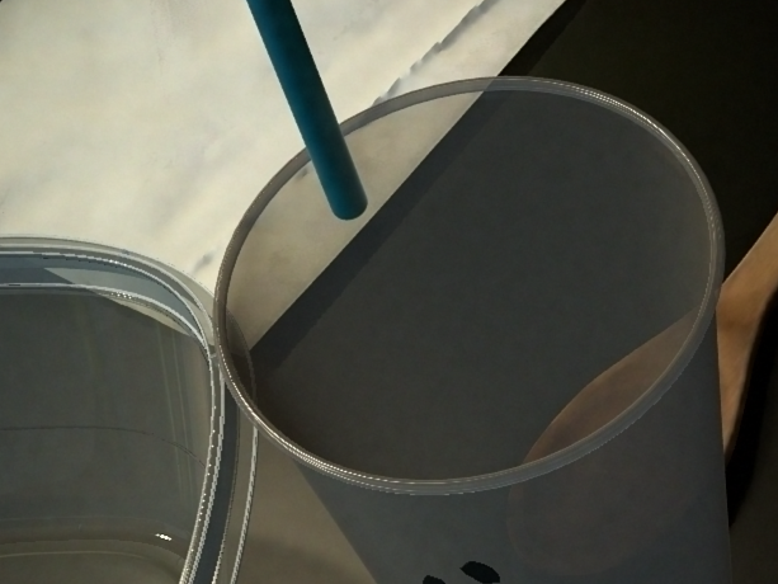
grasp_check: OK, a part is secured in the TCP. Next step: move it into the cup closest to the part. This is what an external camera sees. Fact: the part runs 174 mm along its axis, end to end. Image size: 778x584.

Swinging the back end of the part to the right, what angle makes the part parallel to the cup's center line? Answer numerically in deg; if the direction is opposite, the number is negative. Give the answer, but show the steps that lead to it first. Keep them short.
Leading end at [351, 208]
50 mm back along its center line: [275, 18]
If it were straight, that would be at [277, 17]
The difference has a component of 2.5 px to the left
At about 6.03 px/mm, that's 2.5 / 6.03 = 0.4 mm
Its back end leans asin(0.4 / 50) = 0° that way
Answer: 0
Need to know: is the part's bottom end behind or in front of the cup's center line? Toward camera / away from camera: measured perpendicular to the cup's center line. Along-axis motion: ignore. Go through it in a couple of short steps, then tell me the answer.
Leading end at [351, 208], cup at [462, 269]
Gap along the axis ≈ 21.4 mm
Pushed straight in, it lands at [379, 280]
Its miss has a component of 18.3 px away from the viewer
Scale that way ≈ 4.06 px/mm
Offset = 18.3 / 4.06 = 4.5 mm
Answer: Behind
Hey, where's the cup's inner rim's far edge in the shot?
[398, 102]
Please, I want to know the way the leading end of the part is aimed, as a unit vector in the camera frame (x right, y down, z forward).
[0.24, 0.59, 0.77]
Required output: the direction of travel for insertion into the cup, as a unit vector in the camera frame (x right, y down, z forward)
[0.23, 0.60, 0.77]
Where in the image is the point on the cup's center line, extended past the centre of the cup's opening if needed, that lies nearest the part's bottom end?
[437, 196]
